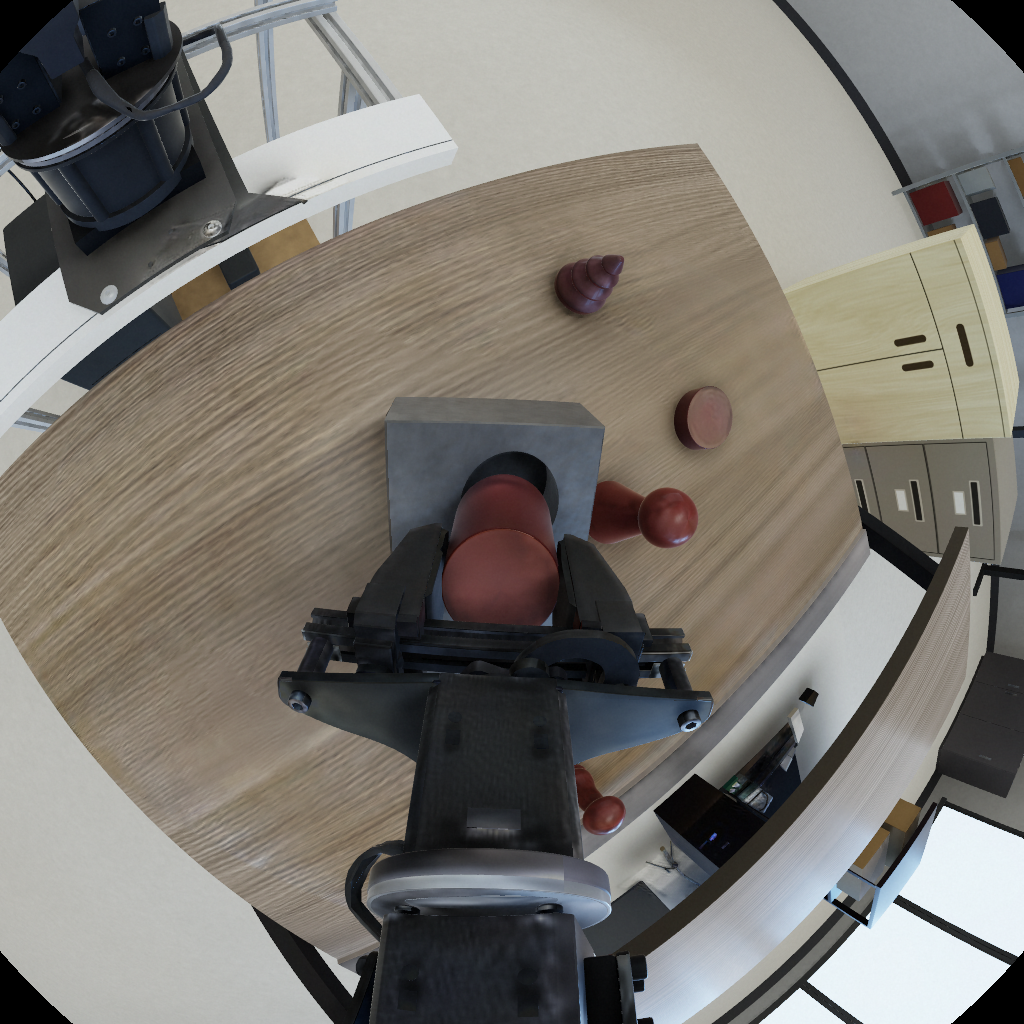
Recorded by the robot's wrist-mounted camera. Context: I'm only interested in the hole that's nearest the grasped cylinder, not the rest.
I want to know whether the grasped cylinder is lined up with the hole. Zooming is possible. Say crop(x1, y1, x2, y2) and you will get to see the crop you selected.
crop(400, 380, 630, 610)
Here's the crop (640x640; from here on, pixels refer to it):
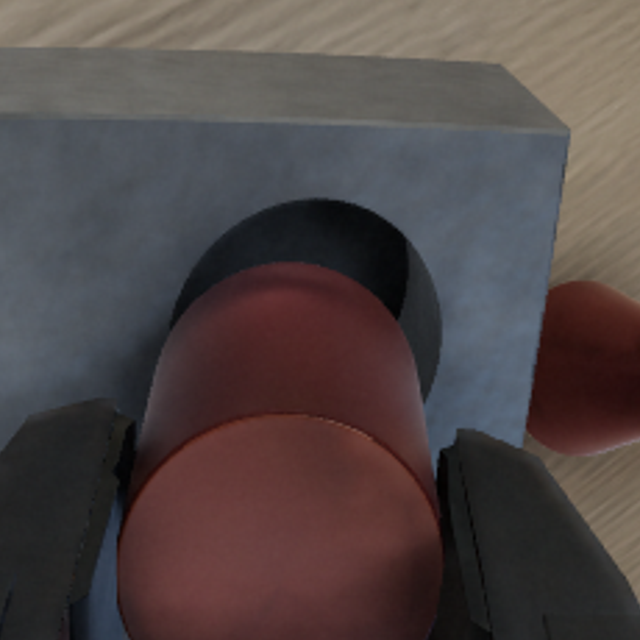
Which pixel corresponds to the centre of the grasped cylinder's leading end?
[285, 405]
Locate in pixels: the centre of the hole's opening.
[305, 351]
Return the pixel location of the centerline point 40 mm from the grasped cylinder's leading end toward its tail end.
[285, 581]
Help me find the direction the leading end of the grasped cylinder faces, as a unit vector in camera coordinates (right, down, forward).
[-0.02, -0.44, 0.90]
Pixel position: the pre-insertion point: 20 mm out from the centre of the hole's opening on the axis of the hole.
[326, 425]
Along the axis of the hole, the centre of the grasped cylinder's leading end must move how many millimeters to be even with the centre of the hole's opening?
2.0 mm
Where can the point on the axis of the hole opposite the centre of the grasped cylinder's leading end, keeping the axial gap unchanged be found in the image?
[307, 357]
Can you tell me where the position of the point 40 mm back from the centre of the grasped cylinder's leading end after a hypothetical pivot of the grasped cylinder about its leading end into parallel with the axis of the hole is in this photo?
[325, 584]
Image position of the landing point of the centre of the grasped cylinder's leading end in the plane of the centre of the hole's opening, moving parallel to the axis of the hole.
[283, 398]
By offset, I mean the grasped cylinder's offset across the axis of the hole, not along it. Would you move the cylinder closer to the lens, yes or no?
Yes
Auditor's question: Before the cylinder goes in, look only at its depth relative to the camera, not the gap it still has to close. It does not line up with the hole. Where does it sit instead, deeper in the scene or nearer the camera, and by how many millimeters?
Deeper in the scene, 6.1 mm
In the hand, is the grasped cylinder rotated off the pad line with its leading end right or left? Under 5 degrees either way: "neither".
neither
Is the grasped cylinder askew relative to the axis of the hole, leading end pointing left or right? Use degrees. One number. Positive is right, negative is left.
+6
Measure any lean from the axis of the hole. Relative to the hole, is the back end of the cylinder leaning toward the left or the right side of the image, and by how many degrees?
Toward the left side, 6 degrees
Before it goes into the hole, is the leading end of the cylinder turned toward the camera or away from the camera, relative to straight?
away
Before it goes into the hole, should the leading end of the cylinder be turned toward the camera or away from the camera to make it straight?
toward
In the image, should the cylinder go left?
No
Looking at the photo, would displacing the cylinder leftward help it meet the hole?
No
